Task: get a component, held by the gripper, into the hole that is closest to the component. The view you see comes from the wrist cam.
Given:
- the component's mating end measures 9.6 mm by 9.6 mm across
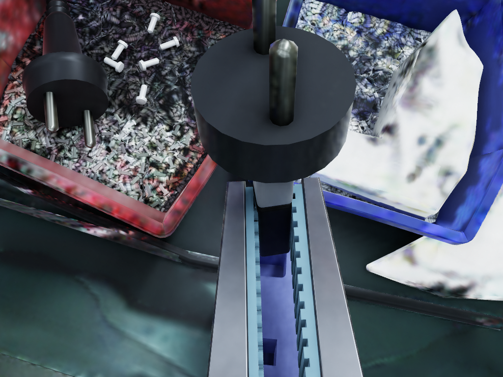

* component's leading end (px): (272, 242)
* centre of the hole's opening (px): (269, 261)
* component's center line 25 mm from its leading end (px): (272, 198)

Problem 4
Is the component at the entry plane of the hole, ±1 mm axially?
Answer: no
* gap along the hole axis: 17.4 mm
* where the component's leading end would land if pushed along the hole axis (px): (268, 269)
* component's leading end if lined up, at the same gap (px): (273, 234)

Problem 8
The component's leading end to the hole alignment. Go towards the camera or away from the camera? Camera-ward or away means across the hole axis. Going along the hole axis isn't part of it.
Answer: away

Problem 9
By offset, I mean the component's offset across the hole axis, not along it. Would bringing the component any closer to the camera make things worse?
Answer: Yes

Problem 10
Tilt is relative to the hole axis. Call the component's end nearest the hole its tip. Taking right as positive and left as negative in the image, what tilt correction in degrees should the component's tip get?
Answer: -4°

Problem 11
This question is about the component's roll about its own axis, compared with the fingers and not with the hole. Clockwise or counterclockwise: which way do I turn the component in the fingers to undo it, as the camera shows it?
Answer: clockwise

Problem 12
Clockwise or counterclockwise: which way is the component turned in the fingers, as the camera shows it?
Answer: counterclockwise

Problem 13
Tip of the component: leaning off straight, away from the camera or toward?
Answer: Away

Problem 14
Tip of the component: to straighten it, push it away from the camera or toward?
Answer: Toward

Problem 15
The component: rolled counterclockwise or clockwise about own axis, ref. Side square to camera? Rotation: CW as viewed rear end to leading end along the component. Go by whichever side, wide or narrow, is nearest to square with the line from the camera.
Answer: counterclockwise

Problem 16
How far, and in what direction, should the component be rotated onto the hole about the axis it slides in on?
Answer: 13 degrees clockwise

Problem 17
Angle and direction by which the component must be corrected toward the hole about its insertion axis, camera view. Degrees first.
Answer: 13° clockwise
